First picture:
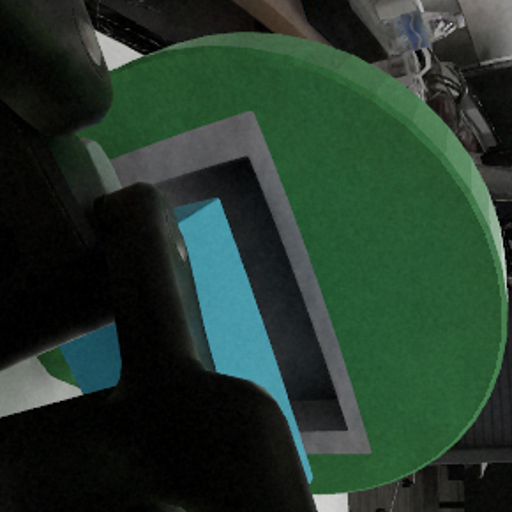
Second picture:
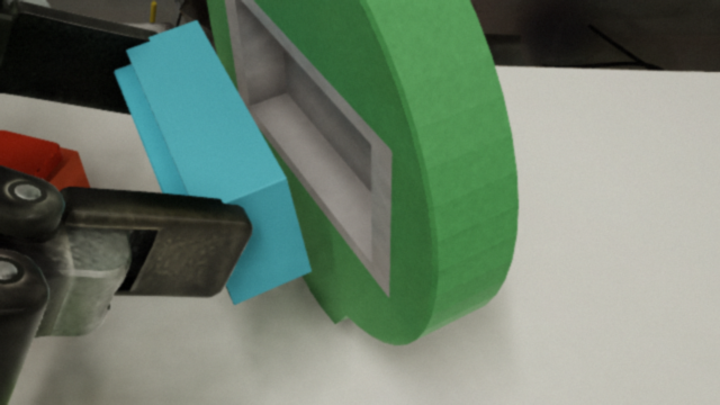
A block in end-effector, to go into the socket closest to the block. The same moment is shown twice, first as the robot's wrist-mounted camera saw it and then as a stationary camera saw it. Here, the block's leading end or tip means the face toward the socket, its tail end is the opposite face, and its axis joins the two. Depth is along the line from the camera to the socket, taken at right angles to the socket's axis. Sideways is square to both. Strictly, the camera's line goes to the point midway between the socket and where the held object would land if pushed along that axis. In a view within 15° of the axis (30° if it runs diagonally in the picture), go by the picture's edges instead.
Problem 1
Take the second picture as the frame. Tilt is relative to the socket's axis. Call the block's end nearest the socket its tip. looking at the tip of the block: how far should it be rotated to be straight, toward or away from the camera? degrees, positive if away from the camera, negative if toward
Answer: +9°
